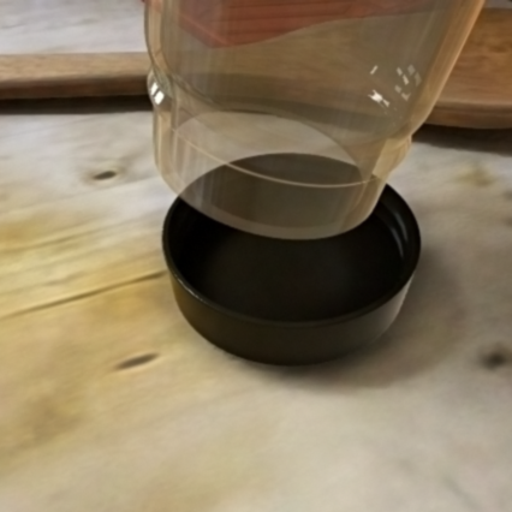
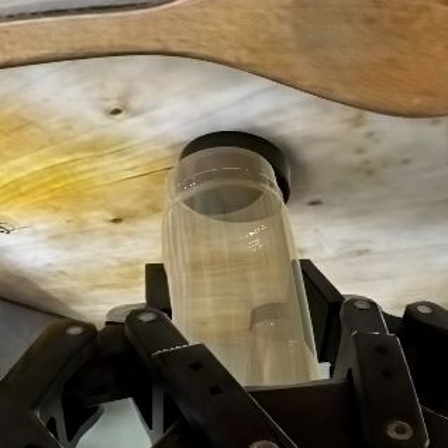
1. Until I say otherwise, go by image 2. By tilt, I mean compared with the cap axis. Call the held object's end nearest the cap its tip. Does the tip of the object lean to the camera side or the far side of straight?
It leans to the far side, by 3°.
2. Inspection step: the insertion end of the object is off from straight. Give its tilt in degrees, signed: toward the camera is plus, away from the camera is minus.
-3°
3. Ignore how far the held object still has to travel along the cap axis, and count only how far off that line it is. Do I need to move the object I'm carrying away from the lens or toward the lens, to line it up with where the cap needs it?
I need to move it away from the lens.
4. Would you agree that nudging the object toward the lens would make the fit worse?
Yes
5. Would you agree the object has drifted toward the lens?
Yes
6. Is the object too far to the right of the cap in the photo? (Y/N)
N
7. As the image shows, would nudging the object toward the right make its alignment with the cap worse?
No
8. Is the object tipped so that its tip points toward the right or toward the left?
Its tip points toward the left.
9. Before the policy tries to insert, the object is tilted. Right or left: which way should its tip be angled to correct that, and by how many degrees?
Right, 12 degrees
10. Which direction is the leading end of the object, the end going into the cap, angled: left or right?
left
